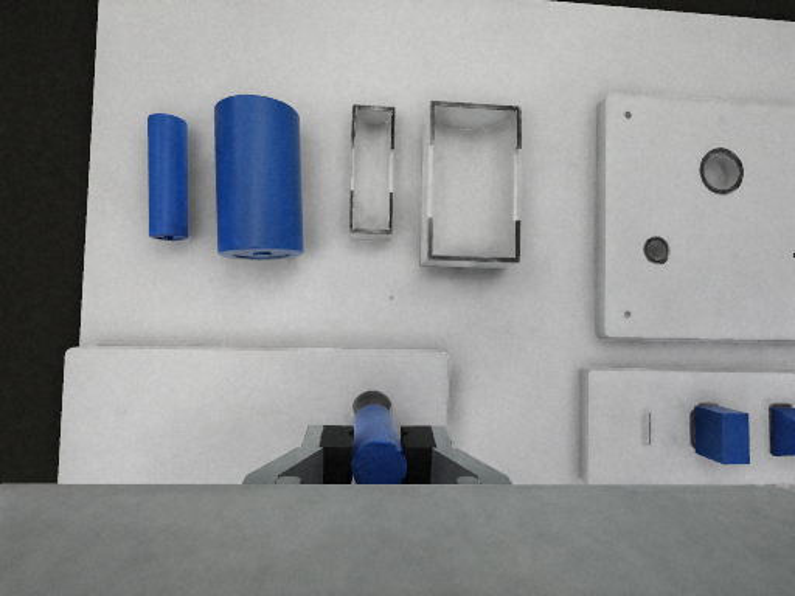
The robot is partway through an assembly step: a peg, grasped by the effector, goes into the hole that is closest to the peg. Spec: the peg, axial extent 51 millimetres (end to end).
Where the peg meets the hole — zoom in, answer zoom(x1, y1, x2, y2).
zoom(290, 350, 450, 510)
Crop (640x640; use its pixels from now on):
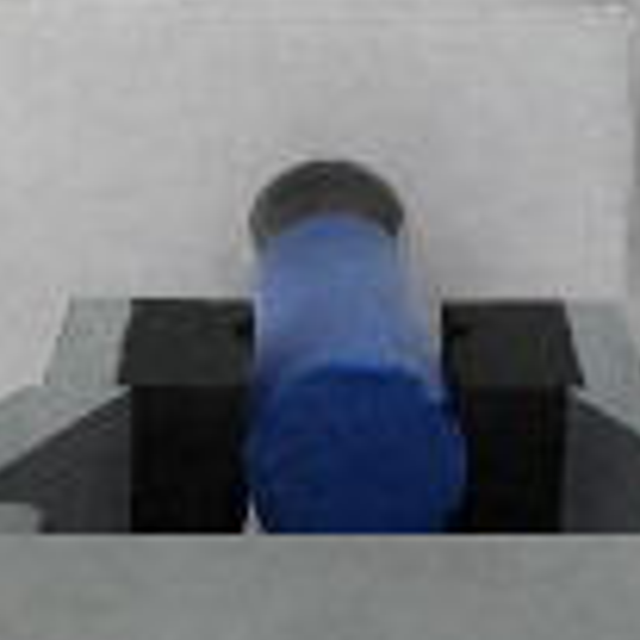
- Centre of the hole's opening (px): (326, 243)
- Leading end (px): (332, 290)
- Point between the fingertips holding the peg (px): (345, 372)
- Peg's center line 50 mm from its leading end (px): (354, 467)
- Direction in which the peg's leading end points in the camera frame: [-0.09, 0.03, 1.00]
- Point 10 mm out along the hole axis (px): (329, 265)
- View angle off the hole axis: 12 deg
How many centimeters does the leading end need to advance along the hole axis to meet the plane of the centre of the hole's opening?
Can't tell exactly from nearly end-on: roughly 0.00 to 2.00 cm. A side view would settle it.
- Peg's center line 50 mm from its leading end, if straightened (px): (355, 457)
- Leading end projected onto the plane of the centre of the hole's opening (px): (331, 282)
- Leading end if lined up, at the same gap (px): (327, 250)
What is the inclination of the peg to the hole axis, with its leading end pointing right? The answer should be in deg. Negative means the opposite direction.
0
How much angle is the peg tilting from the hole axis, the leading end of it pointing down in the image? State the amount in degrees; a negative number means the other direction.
-1
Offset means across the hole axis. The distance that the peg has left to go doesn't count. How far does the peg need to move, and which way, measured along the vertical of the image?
4.0 mm toward the top
